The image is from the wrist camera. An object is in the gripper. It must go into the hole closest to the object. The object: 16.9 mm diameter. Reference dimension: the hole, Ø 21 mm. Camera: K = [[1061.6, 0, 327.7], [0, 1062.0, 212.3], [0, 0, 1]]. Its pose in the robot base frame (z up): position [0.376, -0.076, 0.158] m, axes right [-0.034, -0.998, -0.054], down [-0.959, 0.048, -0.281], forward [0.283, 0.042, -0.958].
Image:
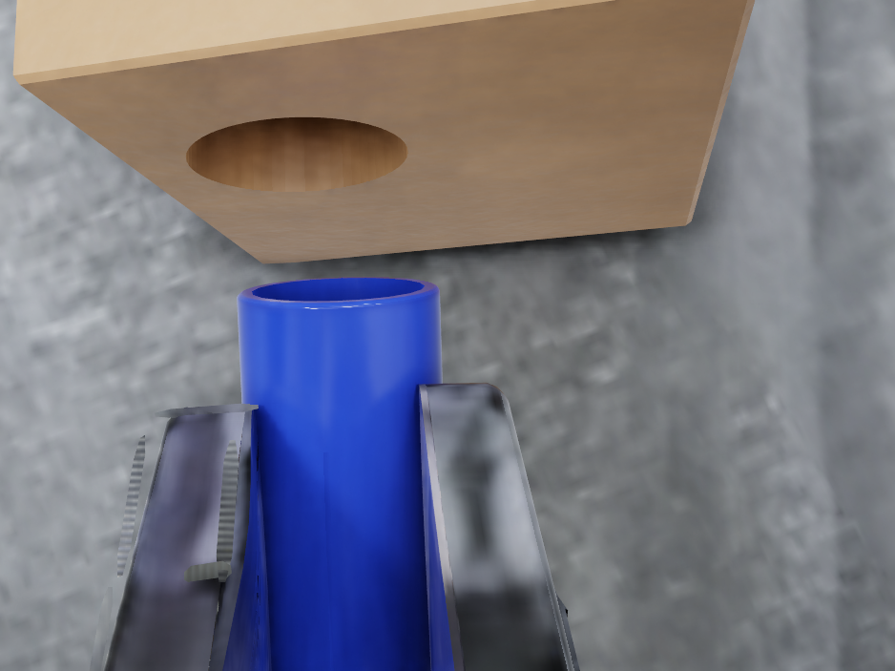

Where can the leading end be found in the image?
(338, 288)
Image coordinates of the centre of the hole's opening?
(297, 158)
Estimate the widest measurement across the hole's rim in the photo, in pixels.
221
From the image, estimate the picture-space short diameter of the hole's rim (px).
74
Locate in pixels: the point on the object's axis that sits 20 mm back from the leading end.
(347, 523)
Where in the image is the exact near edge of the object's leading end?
(340, 302)
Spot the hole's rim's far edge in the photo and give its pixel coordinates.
(300, 191)
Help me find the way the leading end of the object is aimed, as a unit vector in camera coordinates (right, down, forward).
[-0.04, -1.00, -0.06]
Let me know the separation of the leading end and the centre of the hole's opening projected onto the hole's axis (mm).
14.6
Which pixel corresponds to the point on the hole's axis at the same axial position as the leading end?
(301, 309)
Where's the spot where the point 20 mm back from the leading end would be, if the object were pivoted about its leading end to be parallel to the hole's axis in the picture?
(347, 538)
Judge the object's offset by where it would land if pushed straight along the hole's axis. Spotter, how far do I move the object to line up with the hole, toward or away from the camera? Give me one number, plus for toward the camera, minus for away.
-8.4 mm
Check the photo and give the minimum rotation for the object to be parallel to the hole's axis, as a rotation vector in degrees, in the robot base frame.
[0, 20, 1]
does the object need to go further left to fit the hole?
yes
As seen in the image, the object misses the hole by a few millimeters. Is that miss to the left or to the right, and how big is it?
To the right, 3.2 mm
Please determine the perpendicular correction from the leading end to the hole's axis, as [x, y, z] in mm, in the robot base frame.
[0.0, 3.7, -8.2]
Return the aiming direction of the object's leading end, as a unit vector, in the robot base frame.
[0.94, -0.01, 0.34]
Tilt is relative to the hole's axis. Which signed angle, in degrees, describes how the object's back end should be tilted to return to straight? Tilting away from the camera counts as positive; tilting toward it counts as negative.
-20°
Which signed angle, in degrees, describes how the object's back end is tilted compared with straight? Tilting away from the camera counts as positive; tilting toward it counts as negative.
+20°
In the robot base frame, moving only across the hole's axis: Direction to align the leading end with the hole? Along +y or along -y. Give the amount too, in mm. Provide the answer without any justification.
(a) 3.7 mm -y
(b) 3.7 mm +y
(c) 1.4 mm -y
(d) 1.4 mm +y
b
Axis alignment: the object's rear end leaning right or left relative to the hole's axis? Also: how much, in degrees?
0°
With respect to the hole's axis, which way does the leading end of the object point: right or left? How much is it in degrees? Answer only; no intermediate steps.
0°
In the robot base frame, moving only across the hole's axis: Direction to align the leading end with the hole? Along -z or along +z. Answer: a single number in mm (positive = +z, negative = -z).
-8.2
